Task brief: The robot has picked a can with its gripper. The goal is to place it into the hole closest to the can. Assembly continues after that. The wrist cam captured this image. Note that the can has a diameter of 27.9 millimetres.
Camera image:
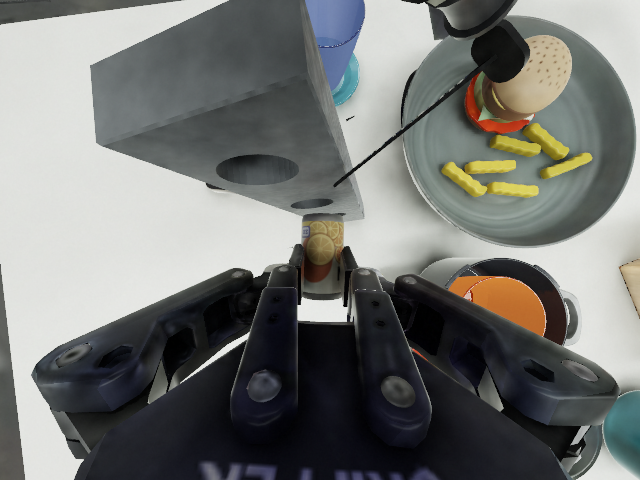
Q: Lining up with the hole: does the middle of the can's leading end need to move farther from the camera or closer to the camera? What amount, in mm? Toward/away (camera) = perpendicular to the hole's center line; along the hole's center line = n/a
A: Can't tell exactly from this view: probably between 1.0 mm farther and 15.0 mm farther. I'd look again from closer, or from another side.

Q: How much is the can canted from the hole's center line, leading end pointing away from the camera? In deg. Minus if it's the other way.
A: 1

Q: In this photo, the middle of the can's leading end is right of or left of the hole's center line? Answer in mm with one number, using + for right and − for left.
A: 6.1

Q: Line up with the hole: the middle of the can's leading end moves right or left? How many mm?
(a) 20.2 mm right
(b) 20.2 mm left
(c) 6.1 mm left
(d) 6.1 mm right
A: c

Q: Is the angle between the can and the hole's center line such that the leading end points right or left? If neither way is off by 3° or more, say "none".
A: Right

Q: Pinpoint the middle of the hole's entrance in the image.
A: (312, 204)

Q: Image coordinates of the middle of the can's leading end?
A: (322, 216)

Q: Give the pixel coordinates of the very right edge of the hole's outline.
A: (333, 201)

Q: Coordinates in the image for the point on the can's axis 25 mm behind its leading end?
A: (322, 255)

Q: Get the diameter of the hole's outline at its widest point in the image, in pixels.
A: 43

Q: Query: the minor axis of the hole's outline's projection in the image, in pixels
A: 9

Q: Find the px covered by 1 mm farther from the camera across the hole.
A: 0.3

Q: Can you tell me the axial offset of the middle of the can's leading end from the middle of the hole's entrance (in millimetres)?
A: 9.5

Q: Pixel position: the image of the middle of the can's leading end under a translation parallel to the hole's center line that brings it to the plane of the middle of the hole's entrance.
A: (321, 202)
